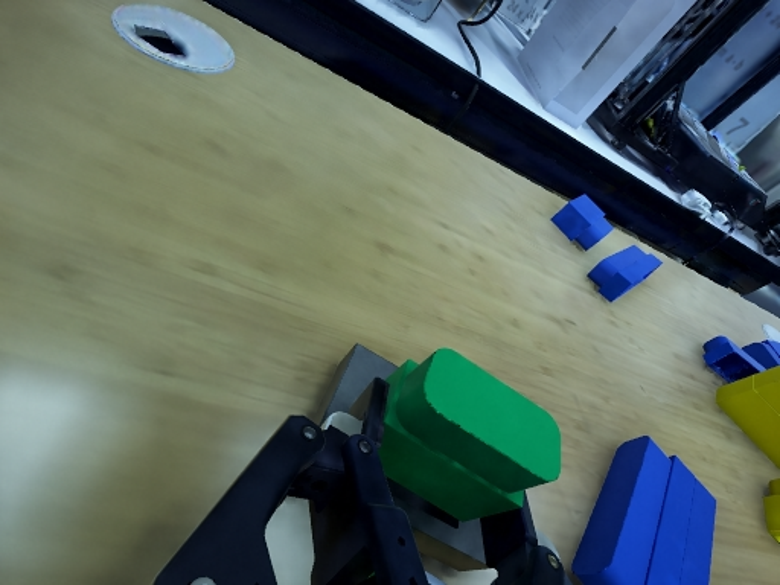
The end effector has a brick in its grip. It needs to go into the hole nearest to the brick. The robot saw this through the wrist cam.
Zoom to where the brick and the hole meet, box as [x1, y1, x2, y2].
[290, 315, 560, 585]
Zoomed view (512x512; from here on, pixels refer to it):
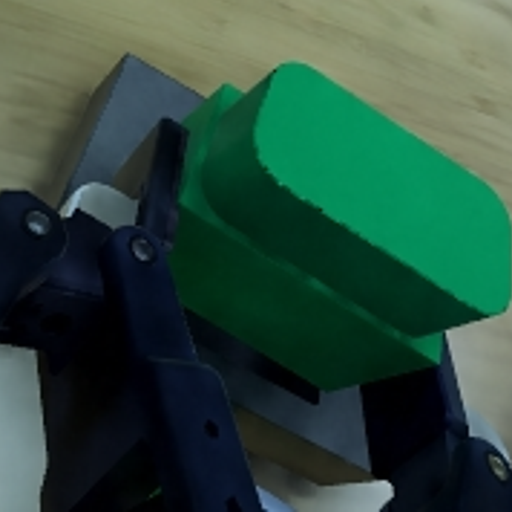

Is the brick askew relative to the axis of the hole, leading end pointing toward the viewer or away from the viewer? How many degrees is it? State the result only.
toward, 0.3°

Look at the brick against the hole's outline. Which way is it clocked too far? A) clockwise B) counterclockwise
A

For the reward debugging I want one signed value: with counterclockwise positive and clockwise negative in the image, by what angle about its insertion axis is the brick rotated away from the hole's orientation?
-2.9°
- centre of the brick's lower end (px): (237, 264)
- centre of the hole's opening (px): (223, 281)
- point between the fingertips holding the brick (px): (273, 218)
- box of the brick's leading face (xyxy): [103, 145, 350, 394]
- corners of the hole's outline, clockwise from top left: (136, 164), (336, 276), (318, 407), (89, 286)
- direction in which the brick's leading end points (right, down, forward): [-0.46, 0.55, 0.69]
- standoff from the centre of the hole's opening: 10.2 mm
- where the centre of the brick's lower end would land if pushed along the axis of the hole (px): (217, 275)
